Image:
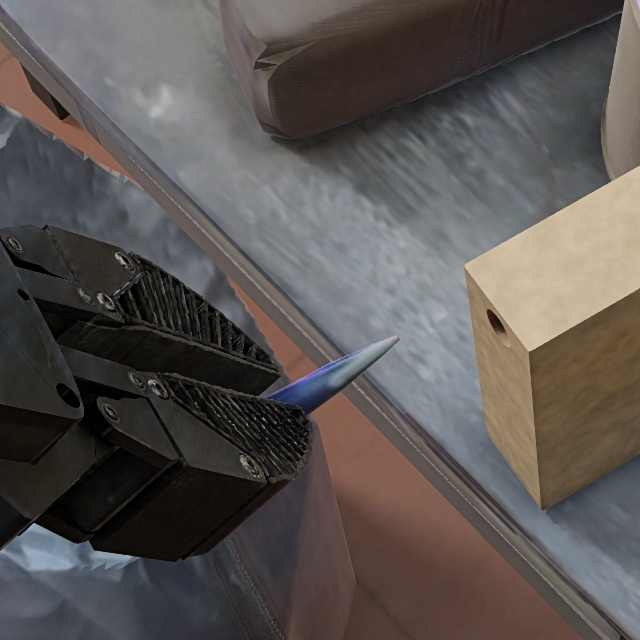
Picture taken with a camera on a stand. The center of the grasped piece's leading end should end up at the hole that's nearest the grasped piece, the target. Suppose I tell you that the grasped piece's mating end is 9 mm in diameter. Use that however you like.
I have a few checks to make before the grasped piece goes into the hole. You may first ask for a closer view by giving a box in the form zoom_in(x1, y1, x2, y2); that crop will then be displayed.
zoom_in(280, 180, 570, 470)
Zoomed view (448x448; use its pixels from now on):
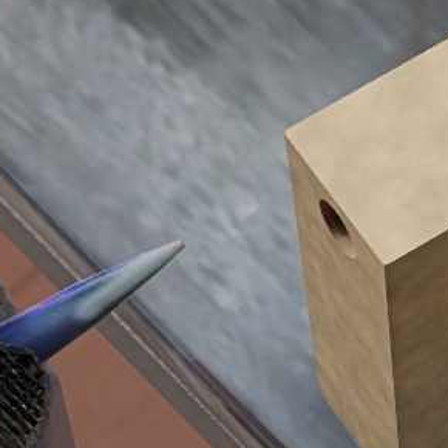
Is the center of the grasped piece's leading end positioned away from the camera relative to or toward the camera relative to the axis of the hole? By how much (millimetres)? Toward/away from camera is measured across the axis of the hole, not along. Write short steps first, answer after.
Leading end at (183, 242), hole at (337, 228)
Gap along the axis ≈ 21.3 mm
Pushed straight in, it lands at (302, 174)
Its miss has a component of 3.3 px away from the camera
Scale that way ≈ 1.52 px/mm
Offset = 3.3 / 1.52 = 2.2 mm
Answer: Away, 2.2 mm
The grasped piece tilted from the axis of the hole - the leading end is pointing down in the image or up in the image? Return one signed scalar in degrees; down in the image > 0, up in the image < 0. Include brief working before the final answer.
Leading end at (183, 242)
20 mm back along its center line: (71, 312)
If it were straight, that would be at (69, 307)
The difference has a component of 5.3 px down in the image
At about 6.65 px/mm, that's 5.3 / 6.65 = 0.8 mm
Its back end leans asin(0.8 / 20) = 2° that way, so its leading end points up in the image
Answer: -2
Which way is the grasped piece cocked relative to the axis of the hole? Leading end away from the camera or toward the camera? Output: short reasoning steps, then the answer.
Leading end at (183, 242)
20 mm back along its center line: (71, 312)
If it were straight, that would be at (69, 307)
The difference has a component of 1.5 px away from the camera
At about 0.87 px/mm, that's 1.5 / 0.87 = 1.7 mm
Its back end leans asin(1.7 / 20) = 5° that way, so its leading end points toward the camera
Answer: Toward
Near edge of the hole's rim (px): (344, 225)
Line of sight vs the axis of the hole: 77°
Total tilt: 5°
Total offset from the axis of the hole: 10.0 mm
